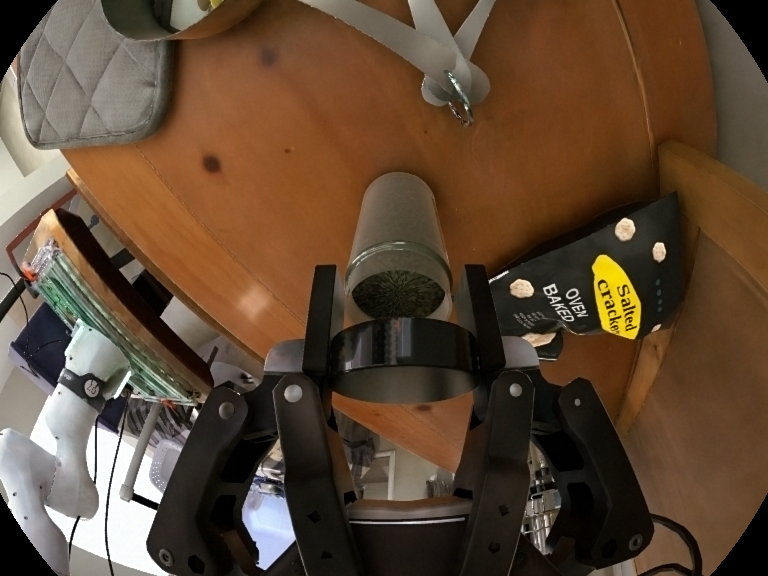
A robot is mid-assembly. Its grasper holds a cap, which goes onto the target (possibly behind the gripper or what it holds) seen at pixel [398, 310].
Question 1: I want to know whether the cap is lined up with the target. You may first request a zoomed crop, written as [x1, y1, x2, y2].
[250, 210, 540, 500]
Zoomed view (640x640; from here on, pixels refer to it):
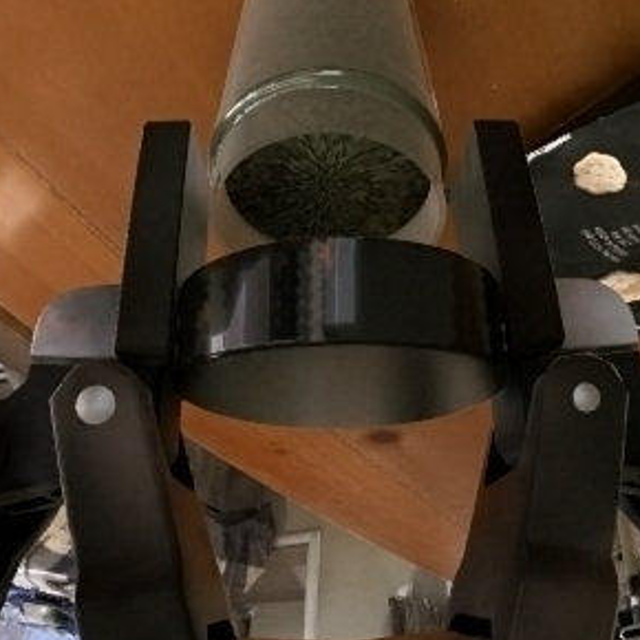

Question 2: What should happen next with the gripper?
Swing the cap's back end 15 degrees closer to the camera, pivoting on its leading end. Shift the cap 2 mm left and 5 mm farther from the camera. Then guide it straight on.
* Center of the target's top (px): (326, 221)
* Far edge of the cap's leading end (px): (337, 358)
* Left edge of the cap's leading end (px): (180, 309)
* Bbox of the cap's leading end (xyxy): [178, 234, 500, 358]
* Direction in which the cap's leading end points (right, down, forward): [0.02, -0.83, 0.56]
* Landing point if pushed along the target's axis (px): (338, 197)
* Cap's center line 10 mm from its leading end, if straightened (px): (339, 372)
